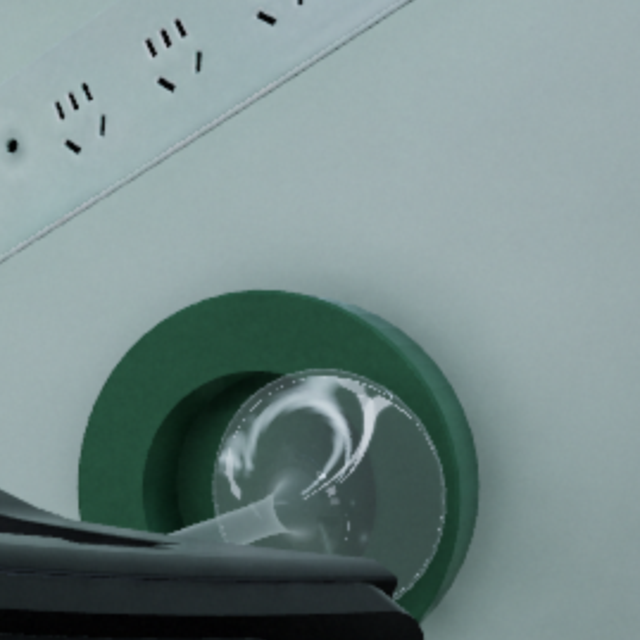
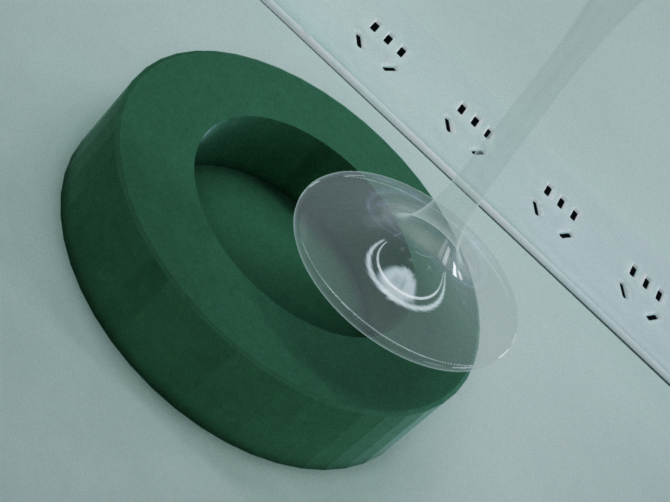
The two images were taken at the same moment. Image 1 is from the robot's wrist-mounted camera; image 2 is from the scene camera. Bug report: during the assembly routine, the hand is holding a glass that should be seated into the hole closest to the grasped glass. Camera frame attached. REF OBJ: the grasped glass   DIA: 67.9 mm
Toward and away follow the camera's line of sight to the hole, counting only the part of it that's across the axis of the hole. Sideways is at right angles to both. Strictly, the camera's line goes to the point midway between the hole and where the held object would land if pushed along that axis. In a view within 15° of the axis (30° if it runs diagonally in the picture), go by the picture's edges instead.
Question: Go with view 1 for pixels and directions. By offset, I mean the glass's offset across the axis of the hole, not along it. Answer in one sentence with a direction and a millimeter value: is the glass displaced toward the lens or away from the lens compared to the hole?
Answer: It is displaced 27.3 mm toward the lens.
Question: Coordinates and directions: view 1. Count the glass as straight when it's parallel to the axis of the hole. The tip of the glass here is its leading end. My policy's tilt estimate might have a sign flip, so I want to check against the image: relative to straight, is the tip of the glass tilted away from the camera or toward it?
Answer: The tip is tilted toward the camera.
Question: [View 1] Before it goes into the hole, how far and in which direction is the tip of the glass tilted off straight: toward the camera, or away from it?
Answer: 8° toward the camera
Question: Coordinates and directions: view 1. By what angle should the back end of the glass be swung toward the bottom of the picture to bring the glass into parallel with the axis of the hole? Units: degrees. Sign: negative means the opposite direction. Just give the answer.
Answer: -1
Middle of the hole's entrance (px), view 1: (253,496)
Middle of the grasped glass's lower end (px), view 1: (326,494)
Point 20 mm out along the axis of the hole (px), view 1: (224,504)
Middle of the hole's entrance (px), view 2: (308,223)
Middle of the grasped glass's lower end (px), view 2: (405,272)
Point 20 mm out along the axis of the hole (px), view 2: (352,179)
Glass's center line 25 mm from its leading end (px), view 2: (455,207)
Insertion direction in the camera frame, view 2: [-0.59, 0.57, 0.56]
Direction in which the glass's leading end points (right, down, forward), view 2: [-0.49, 0.66, 0.57]
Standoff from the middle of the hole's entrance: 15.7 mm
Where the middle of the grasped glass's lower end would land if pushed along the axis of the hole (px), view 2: (368,305)
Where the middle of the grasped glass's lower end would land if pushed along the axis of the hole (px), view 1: (345,488)
